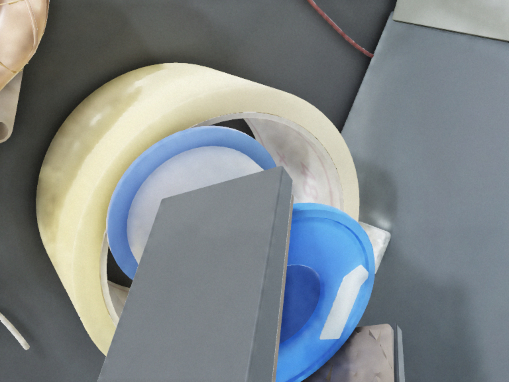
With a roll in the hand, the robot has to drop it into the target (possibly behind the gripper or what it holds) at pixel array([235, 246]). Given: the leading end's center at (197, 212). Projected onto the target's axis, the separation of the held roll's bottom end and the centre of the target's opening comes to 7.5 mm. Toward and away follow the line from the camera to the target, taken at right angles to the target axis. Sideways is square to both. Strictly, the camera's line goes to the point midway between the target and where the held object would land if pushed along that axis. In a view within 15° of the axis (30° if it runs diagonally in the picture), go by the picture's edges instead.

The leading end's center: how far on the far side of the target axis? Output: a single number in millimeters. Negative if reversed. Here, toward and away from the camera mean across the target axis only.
-23.4

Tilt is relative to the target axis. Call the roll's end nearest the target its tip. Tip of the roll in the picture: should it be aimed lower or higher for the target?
lower

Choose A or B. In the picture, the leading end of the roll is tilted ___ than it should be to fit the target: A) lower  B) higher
B

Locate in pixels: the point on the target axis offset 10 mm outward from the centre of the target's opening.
(251, 260)

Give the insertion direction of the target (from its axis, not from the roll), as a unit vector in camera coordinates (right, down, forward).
[-0.50, -0.32, 0.81]

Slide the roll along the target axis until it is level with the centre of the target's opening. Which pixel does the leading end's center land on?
(186, 202)

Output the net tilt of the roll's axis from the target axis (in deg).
8
